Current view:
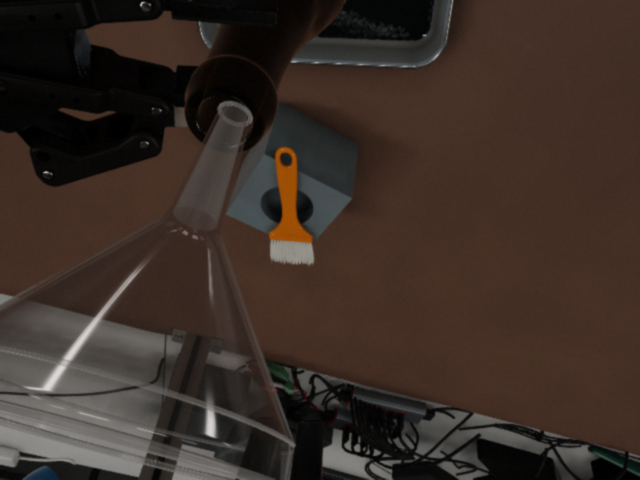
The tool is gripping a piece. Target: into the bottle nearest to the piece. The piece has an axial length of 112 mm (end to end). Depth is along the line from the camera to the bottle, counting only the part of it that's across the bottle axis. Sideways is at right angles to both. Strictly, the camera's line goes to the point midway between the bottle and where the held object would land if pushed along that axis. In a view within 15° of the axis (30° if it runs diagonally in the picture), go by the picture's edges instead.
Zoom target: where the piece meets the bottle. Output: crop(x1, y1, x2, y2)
crop(160, 10, 340, 190)
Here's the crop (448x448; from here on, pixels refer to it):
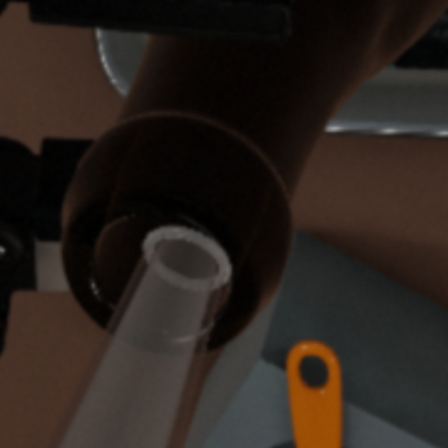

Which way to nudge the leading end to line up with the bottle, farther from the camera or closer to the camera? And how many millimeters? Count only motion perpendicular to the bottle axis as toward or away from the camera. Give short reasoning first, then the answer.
Leading end at [188, 254], bottle at [159, 278]
Gap along the axis ≈ 2.4 mm
Pushed straight in, it lands at [192, 244]
Its miss has a component of 43.8 px closer to the camera
Scale that way ≈ 5.72 px/mm
Offset = 43.8 / 5.72 = 7.7 mm
Answer: Farther, 7.7 mm

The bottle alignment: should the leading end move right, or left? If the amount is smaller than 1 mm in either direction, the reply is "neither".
Left

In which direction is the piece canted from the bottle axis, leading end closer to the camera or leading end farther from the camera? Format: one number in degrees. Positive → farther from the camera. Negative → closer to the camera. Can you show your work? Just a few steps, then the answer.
Leading end at [188, 254]
20 mm back along its center line: [143, 372]
If it were straight, that would be at [154, 344]
The difference has a component of 34.0 px farther from the camera
At about 5.81 px/mm, that's 34.0 / 5.81 = 5.9 mm
Its tail end leans asin(5.9 / 20) = 17° that way, so its leading end points closer to the camera
Answer: -17

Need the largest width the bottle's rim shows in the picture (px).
146 px

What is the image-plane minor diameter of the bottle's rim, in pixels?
111 px

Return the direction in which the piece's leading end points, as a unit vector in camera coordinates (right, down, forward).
[0.23, -0.87, 0.44]

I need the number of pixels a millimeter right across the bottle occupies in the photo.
7.3

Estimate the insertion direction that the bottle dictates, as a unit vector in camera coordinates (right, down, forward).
[0.12, -0.73, 0.68]

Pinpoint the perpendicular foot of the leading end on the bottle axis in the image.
[155, 288]

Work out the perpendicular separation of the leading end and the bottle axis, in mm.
8.1 mm
